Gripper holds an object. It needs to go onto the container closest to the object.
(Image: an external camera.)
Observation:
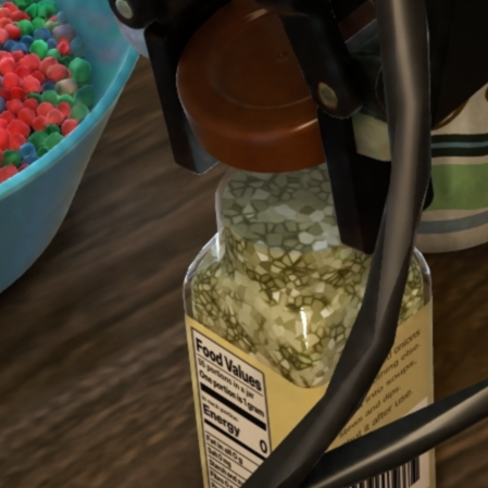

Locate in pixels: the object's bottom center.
(295, 93)
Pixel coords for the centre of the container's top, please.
(301, 195)
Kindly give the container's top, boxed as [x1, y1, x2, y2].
[214, 140, 387, 253]
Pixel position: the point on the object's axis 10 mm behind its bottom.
(282, 59)
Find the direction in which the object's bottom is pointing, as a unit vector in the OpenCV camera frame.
[0.29, 0.64, 0.71]
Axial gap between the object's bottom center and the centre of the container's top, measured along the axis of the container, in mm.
29 mm
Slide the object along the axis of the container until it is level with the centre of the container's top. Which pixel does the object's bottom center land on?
(302, 199)
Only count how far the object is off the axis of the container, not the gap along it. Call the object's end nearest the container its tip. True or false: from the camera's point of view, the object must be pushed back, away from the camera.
True
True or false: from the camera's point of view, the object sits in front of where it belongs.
True
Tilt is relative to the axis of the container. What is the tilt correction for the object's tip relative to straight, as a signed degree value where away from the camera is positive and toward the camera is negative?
-5.2°
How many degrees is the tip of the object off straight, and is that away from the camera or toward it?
5.2°, away from the camera
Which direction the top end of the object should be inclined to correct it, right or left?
It should be inclined to the right.
